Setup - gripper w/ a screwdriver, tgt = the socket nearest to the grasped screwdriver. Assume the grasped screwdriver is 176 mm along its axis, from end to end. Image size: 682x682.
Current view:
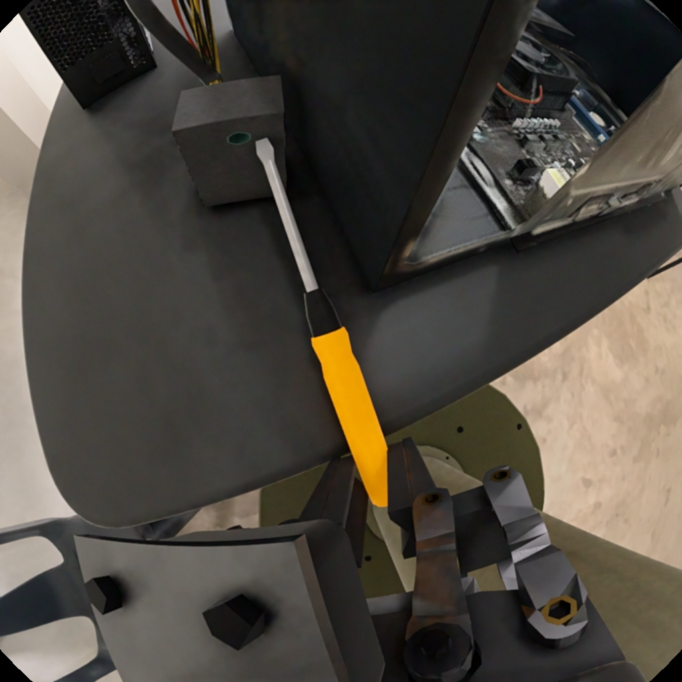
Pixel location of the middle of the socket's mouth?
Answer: [238, 138]
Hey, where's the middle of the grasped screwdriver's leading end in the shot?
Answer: [261, 140]
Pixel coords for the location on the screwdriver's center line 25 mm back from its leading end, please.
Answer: [276, 185]
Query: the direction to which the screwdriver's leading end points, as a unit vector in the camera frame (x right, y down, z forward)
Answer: [-0.33, -0.94, -0.12]
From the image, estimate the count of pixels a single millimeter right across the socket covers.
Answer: 2.2
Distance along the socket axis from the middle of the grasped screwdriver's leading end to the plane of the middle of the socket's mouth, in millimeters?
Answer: 2.3 mm
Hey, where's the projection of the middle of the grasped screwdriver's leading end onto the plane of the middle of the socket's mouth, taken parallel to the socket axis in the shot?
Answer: [261, 136]
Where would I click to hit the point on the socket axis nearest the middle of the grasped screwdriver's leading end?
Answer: [238, 141]
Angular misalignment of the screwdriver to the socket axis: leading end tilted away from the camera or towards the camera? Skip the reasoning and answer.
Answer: Towards
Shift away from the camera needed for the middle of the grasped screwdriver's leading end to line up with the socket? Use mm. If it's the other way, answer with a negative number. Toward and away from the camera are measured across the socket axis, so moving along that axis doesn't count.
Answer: 0.0
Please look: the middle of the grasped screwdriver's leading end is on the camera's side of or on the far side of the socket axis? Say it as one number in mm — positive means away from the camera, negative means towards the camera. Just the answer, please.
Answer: 0.0
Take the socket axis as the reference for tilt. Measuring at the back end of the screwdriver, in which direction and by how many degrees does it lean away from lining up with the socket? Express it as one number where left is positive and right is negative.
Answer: -13°
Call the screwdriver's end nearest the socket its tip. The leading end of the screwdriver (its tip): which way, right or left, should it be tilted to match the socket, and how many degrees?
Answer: Right, 13°
